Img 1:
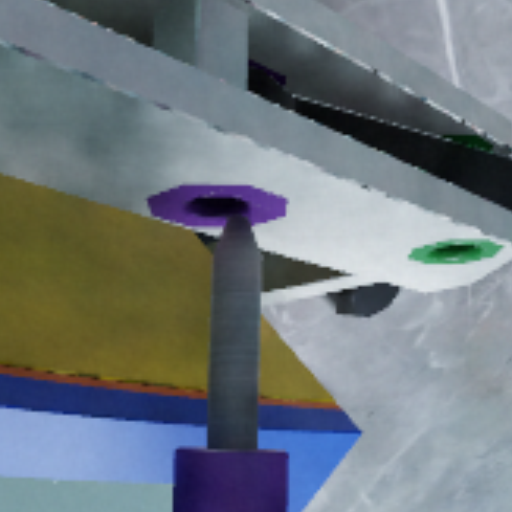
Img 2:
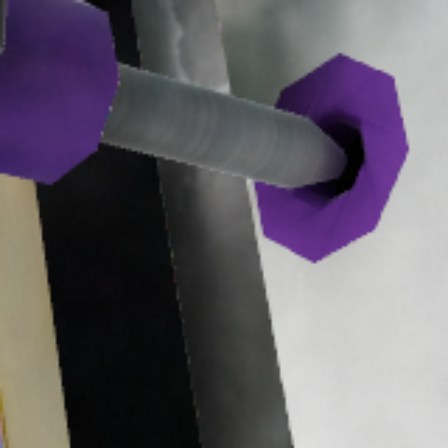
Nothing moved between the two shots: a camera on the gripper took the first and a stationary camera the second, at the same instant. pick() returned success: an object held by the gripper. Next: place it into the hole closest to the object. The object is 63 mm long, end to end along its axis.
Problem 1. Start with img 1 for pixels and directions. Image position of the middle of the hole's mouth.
(217, 207)
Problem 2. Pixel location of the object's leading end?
(238, 216)
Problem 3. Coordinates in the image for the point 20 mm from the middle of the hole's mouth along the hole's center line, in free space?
(216, 370)
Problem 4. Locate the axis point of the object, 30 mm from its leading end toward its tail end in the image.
(231, 464)
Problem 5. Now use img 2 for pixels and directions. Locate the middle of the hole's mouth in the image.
(327, 157)
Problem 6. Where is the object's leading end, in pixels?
(337, 163)
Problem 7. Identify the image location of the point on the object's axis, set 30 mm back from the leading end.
(42, 84)
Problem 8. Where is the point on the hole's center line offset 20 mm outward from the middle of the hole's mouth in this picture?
(153, 92)
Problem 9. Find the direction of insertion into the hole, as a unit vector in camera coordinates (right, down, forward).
[0.66, 0.16, 0.73]
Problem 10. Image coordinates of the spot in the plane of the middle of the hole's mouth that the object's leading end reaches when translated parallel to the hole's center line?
(346, 167)
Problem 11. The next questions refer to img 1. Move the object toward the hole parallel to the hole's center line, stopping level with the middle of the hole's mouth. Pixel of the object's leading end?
(238, 207)
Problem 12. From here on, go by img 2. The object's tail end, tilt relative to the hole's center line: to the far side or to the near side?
far side
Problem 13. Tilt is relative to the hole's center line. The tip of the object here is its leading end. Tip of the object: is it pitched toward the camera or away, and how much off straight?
Toward, 1.8°
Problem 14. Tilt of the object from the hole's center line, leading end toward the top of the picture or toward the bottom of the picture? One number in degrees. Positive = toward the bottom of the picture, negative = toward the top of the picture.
-3.9
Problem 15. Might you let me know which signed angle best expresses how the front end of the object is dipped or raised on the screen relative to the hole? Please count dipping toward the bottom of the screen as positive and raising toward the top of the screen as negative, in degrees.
-3.9°
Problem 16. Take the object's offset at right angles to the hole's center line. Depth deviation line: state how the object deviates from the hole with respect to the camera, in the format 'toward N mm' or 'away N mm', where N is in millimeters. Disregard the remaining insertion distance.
toward 2.6 mm
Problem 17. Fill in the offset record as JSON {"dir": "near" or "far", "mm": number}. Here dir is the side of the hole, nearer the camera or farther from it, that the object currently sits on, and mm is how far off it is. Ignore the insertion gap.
{"dir": "near", "mm": 2.6}
